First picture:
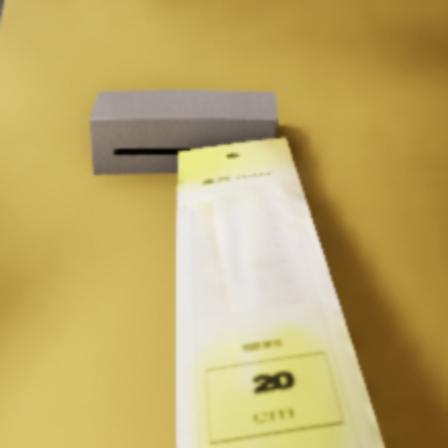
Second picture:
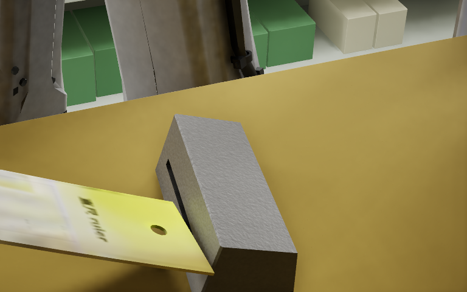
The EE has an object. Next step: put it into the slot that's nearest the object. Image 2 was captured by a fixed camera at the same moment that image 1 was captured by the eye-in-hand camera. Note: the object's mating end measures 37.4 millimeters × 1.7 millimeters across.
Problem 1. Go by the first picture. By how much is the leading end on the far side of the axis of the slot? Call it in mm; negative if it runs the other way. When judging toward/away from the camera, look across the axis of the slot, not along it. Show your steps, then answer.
The first picture: leading end at (232, 145), slot at (168, 151)
The second picture: leading end at (192, 236), slot at (179, 198)
Let g be the gap along the axis, d the offset away from the first picture's camera, and s the offset to the right in the first picture
s ≈ 22.1 mm
In the first picture it looks -5.0 mm out along the axis: 0.49 g + 0.87 d - 0.07 s = -5.0
In the second picture it looks -4.9 mm out along the axis: 0.94 g + 0.22 d - 0.25 s = -4.9
Solving: g = 1.8 mm, d = -5.0 mm
Answer: -5.0
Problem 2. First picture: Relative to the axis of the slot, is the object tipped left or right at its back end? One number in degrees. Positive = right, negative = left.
2
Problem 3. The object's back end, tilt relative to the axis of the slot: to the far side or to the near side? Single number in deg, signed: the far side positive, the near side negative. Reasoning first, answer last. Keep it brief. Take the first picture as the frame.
Leading end at (232, 145)
50 mm back along its center line: (240, 199)
If it were straight, that would be at (230, 223)
The difference has a component of 23.0 px to the near side
At about 2.75 px/mm, that's 23.0 / 2.75 = 8.4 mm
Its back end leans asin(8.4 / 50) = 10° that way, so its leading end points to the far side
Answer: -10
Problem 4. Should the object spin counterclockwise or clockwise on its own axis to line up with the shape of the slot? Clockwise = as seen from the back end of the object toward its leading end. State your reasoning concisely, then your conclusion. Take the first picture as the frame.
Across its leading end, its midline runs from (178, 153) to (285, 138)
Matched to the slot, that would run from (178, 145) to (285, 146)
So it's rolled about 9° counterclockwise
Answer: clockwise
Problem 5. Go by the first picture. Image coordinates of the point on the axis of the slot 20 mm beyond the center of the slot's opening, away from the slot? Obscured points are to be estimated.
(163, 179)
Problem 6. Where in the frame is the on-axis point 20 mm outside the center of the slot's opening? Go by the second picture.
(117, 192)
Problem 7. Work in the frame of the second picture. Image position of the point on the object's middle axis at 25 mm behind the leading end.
(114, 222)
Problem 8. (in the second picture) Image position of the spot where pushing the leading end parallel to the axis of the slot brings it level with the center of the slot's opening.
(198, 237)
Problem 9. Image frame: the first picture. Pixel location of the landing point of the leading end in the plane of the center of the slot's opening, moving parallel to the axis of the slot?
(232, 142)
